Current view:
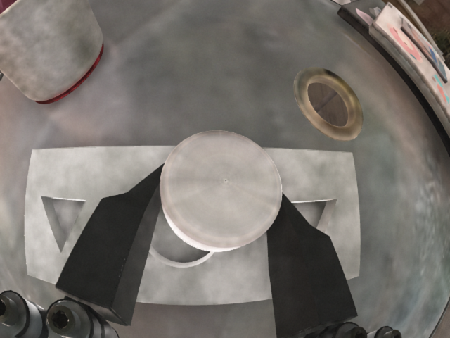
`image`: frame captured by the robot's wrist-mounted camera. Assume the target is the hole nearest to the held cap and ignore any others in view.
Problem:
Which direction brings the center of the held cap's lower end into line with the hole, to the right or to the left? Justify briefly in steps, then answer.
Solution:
Leading end at (215, 198), hole at (180, 225)
Gap along the axis ≈ 21.7 mm
Pushed straight in, it lands at (212, 201)
Its miss has a component of 32.0 px to the right
Scale that way ≈ 1.99 px/mm
Offset = 32.0 / 1.99 = 16.1 mm
So: left
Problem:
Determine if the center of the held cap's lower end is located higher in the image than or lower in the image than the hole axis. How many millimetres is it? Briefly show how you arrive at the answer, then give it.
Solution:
Leading end at (215, 198), hole at (180, 225)
Gap along the axis ≈ 21.7 mm
Pushed straight in, it lands at (212, 201)
Its miss has a component of 24.6 px toward the top of the picture
Scale that way ≈ 1.98 px/mm
Offset = 24.6 / 1.98 = 12.4 mm
So: higher, 12.4 mm
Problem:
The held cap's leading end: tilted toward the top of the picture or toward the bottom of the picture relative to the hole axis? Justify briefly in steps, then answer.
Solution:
Leading end at (215, 198)
10 mm back along its center line: (220, 189)
If it were straight, that would be at (218, 195)
The difference has a component of 6.0 px toward the top of the picture
At about 2.82 px/mm, that's 6.0 / 2.82 = 2.1 mm
Its tail end leans asin(2.1 / 10) = 12° that way, so its leading end points toward the bottom of the picture
So: down
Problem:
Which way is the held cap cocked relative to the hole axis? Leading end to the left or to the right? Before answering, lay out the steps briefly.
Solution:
Leading end at (215, 198)
10 mm back along its center line: (220, 189)
If it were straight, that would be at (218, 195)
The difference has a component of 2.5 px to the right
At about 2.82 px/mm, that's 2.5 / 2.82 = 0.9 mm
Its tail end leans asin(0.9 / 10) = 5° that way, so its leading end points to the left
So: left
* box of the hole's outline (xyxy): [138, 182, 223, 267]
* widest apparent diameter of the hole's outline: 86 px
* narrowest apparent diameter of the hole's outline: 83 px
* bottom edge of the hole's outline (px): (180, 267)
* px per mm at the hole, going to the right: 2.0
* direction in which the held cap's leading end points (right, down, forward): [-0.21, 0.43, 0.88]
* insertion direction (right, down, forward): [-0.12, 0.23, 0.97]
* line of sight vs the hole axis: 6 deg
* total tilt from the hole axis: 13 deg
